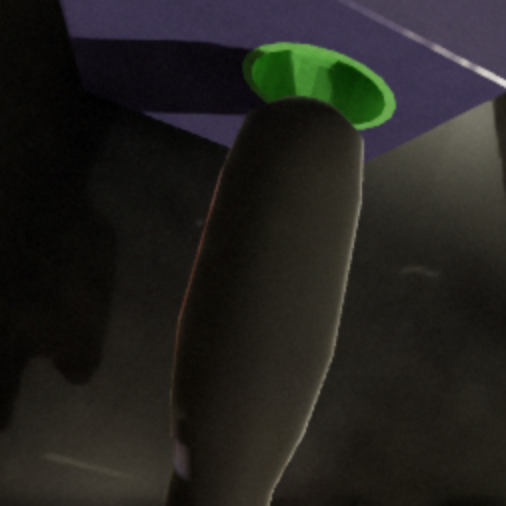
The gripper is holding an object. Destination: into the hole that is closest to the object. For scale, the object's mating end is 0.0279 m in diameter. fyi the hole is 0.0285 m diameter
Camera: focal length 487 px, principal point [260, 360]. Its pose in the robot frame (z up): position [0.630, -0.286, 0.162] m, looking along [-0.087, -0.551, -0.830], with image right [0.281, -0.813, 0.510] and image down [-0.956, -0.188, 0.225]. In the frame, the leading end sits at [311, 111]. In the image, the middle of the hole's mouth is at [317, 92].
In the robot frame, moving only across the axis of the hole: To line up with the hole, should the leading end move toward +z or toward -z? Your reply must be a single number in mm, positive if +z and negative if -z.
-1.8

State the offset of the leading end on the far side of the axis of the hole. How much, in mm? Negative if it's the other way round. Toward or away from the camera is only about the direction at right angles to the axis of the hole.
-2.2

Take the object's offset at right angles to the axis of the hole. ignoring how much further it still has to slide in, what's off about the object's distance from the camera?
it's too close

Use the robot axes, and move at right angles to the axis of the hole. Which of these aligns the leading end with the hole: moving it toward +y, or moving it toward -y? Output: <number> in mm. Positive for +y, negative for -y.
-1.3

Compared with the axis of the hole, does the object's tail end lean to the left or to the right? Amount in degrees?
1° right

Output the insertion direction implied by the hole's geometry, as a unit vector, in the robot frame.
[1.00, 0.00, 0.00]

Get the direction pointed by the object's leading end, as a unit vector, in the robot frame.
[1.00, 0.02, -0.01]
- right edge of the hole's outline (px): [382, 112]
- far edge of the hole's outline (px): [309, 119]
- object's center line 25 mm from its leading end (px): [279, 230]
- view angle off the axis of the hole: 66°
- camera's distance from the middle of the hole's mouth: 11.7 cm
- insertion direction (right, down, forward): [0.28, -0.96, -0.09]
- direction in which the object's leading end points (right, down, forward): [0.26, -0.96, -0.09]

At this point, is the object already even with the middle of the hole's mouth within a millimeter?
no
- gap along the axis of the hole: 5.0 mm
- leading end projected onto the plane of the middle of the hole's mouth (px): [318, 86]
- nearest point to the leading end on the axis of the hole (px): [310, 115]
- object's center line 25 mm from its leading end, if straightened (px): [276, 230]
